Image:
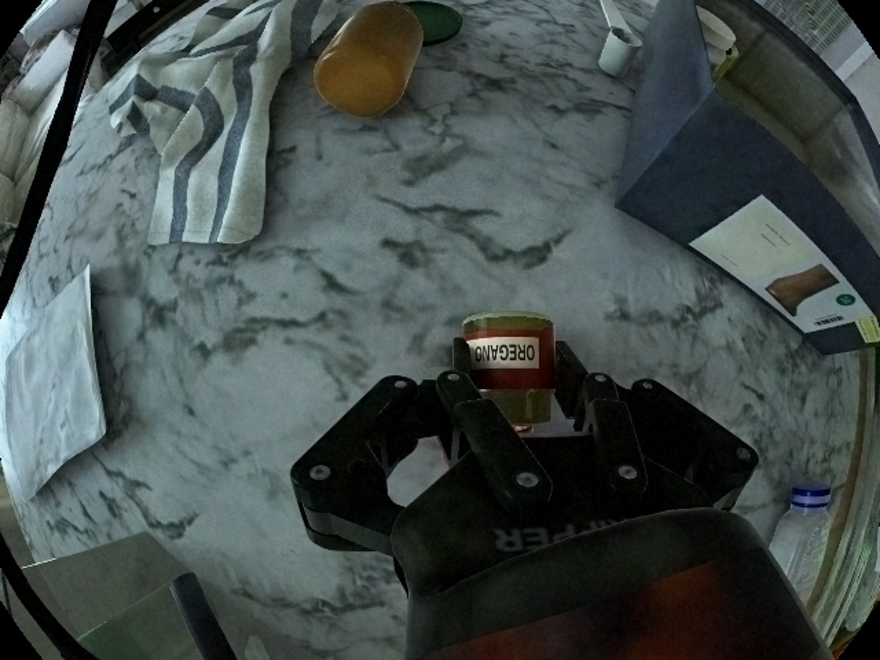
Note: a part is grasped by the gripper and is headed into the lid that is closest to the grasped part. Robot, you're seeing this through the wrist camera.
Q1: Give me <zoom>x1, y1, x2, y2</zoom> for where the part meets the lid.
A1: <zoom>360, 200, 620, 460</zoom>
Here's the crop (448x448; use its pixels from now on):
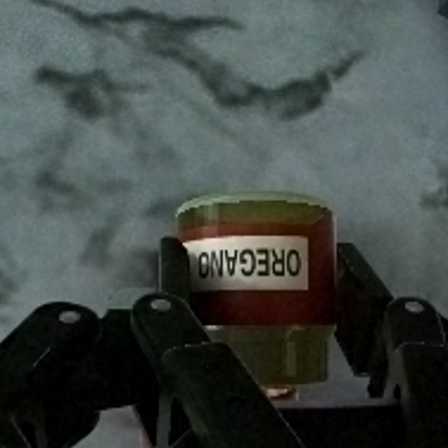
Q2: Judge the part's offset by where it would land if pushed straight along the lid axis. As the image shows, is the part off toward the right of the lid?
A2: Yes
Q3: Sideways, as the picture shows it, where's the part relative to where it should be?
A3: Too far right
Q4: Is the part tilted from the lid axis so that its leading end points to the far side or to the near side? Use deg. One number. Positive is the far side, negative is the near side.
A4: -1.2
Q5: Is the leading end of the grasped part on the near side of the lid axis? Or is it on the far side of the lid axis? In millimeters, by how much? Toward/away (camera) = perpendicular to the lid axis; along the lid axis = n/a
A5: Can't tell exactly from this view: somewhere between 5.0 mm to the near side and 17.0 mm to the far side. A closer look or another angle would help.
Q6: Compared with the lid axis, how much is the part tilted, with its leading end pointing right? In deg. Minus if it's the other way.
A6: -6.5
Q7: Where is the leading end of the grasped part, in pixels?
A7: [255, 380]
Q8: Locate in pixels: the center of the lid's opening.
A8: [217, 396]
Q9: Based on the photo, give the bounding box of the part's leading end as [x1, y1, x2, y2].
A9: [182, 375, 328, 386]
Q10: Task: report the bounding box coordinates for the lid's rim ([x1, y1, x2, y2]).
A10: [143, 385, 291, 409]
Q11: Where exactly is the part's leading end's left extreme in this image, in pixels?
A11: [181, 380]
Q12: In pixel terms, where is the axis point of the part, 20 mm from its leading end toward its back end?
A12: [255, 307]
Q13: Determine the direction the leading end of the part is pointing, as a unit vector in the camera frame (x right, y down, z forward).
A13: [-0.01, 0.98, -0.18]
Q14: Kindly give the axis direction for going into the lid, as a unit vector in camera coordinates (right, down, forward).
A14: [0.10, 0.98, -0.17]
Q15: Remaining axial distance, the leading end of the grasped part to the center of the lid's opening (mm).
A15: 3.3 mm
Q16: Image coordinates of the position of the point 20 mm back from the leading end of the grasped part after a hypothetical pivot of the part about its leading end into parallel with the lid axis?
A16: [247, 308]
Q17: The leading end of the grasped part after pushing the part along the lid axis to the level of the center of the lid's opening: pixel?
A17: [256, 392]
